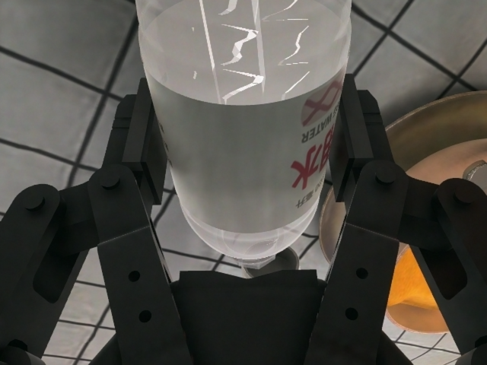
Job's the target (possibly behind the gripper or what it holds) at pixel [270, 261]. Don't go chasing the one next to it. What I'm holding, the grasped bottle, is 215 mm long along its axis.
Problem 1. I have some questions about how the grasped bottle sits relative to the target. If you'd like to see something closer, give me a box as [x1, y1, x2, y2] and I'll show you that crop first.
[120, 80, 400, 360]
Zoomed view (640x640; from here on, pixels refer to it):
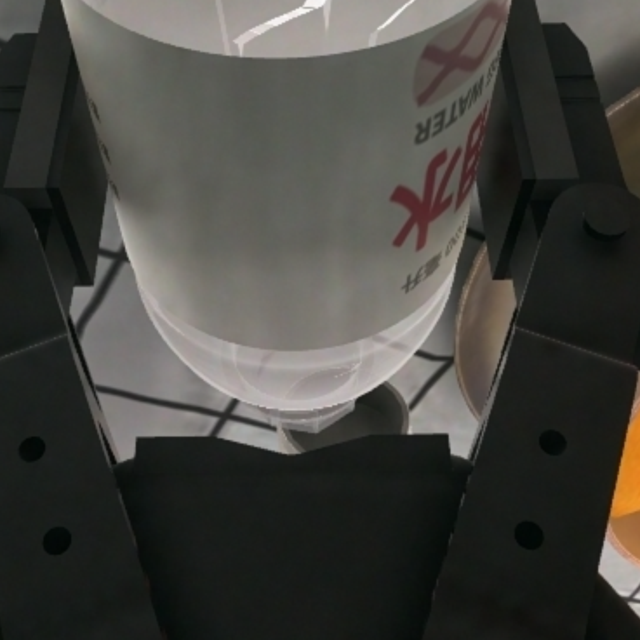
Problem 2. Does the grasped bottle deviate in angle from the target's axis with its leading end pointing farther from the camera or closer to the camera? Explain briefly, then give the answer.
If it were straight, the grasped bottle would be seen about 43° from end-on
It's seen about 30° from end-on
Its tail end leans 43 - 30 = 13° closer to the camera, so its leading end points farther from the camera
=> Farther
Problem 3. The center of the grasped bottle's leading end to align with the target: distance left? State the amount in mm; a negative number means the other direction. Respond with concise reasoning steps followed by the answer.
Leading end at (303, 381), target at (344, 415)
Gap along the axis ≈ 11.1 mm
Pushed straight in, it lands at (303, 416)
Its miss has a component of 40.6 px left
Scale that way ≈ 4.55 px/mm
Offset = 40.6 / 4.55 = 8.9 mm
=> -8.9
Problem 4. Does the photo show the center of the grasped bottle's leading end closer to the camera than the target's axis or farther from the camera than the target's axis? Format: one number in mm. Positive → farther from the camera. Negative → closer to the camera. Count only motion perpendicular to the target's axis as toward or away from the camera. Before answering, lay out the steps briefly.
Leading end at (303, 381), target at (344, 415)
Gap along the axis ≈ 11.1 mm
Pushed straight in, it lands at (303, 416)
Its miss has a component of 2.3 px closer to the camera
Scale that way ≈ 3.52 px/mm
Offset = 2.3 / 3.52 = 0.7 mm
=> -0.7
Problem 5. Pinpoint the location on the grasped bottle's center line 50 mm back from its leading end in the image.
(300, 233)
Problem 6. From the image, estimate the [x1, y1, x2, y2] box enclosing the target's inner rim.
[286, 372, 403, 462]
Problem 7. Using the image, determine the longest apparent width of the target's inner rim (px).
118 px
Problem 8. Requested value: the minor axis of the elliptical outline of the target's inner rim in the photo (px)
90 px
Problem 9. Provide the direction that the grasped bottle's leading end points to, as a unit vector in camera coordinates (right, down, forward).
[0.03, 0.63, 0.78]
